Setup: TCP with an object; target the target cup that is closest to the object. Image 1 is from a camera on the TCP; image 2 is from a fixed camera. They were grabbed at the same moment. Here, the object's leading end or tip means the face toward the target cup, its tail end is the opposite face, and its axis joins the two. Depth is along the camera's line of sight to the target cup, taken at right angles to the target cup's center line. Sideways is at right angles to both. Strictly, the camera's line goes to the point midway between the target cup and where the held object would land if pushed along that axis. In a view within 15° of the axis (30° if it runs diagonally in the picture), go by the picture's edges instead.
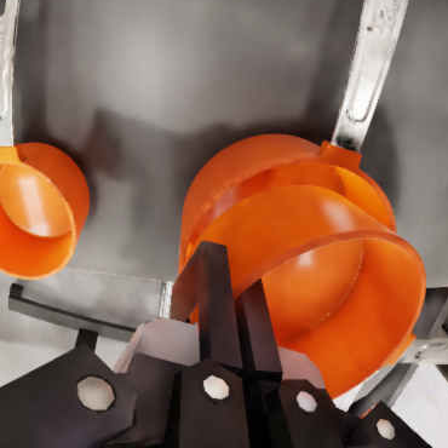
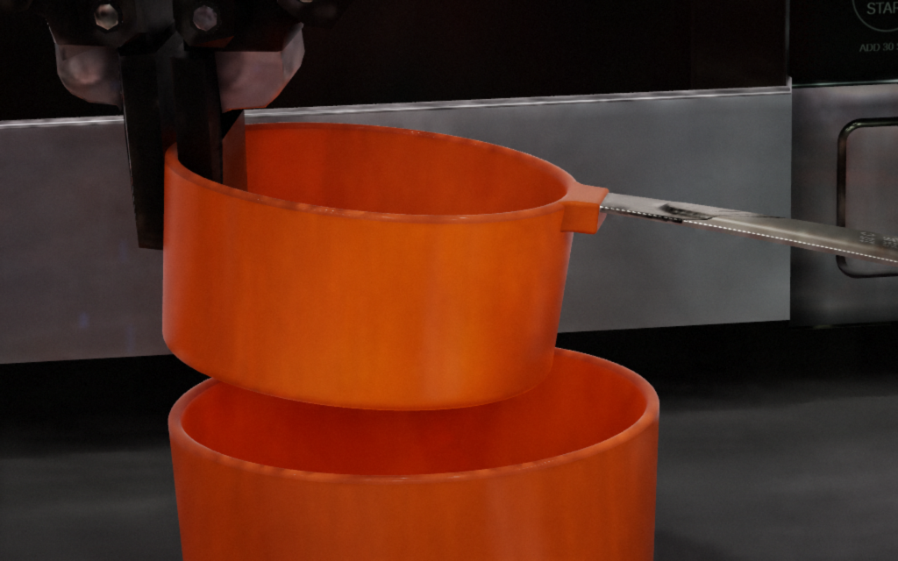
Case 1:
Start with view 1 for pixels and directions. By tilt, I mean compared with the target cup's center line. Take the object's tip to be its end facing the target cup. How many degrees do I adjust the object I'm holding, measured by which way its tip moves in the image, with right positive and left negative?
5°
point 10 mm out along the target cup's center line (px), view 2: (411, 349)
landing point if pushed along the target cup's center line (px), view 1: (273, 261)
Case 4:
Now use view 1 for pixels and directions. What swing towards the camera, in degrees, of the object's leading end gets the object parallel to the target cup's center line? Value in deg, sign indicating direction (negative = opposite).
-5
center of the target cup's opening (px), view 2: (413, 402)
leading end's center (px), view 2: (357, 352)
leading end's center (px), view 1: (280, 275)
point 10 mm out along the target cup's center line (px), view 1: (304, 282)
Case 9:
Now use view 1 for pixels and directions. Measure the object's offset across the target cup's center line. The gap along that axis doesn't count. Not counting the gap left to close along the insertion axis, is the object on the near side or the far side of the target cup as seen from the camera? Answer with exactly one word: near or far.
near
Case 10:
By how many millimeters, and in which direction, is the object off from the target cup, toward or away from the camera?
7 mm toward the camera
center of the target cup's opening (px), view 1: (296, 268)
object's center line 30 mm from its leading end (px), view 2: (371, 190)
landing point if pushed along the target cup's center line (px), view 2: (359, 402)
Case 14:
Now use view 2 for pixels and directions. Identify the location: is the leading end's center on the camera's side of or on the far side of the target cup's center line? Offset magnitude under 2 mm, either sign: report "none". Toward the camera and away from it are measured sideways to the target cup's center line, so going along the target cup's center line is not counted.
none
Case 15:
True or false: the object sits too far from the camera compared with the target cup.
True
